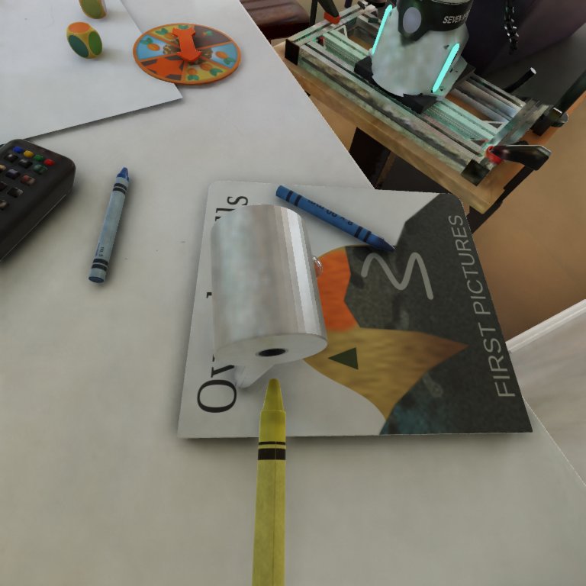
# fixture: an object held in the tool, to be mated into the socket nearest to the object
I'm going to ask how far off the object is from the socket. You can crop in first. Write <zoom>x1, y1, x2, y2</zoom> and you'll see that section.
<zoom>180, 340, 340, 500</zoom>
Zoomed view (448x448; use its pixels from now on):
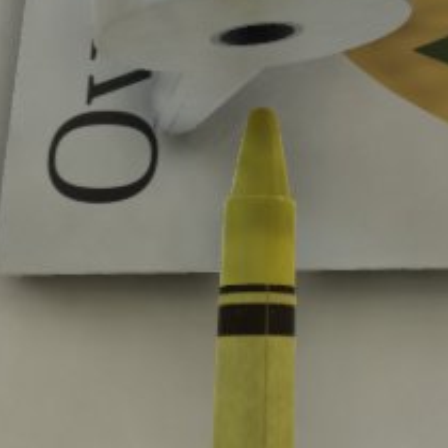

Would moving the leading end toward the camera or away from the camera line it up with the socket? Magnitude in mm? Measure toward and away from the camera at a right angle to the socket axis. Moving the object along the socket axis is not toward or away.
toward, 4.3 mm

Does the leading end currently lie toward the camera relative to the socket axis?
no

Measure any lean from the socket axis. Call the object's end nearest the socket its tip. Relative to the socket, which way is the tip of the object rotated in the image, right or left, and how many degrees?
Right, 8 degrees

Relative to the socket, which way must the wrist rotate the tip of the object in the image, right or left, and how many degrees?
Left, 8 degrees

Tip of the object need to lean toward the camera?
Yes

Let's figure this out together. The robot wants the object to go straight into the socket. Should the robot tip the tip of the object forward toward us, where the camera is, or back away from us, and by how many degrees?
Forward toward us, 6 degrees.

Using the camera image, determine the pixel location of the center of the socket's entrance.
[257, 34]

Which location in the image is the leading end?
[262, 107]

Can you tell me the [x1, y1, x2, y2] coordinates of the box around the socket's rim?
[218, 23, 295, 44]

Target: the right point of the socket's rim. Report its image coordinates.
[295, 30]

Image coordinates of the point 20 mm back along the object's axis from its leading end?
[257, 300]

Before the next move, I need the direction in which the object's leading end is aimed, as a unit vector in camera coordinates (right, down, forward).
[0.00, -0.86, 0.51]

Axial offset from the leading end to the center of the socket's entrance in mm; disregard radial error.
7.5 mm

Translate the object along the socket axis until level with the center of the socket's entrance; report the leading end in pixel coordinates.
[256, 43]

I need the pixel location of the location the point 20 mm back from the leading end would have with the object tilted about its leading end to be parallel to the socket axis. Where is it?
[282, 298]
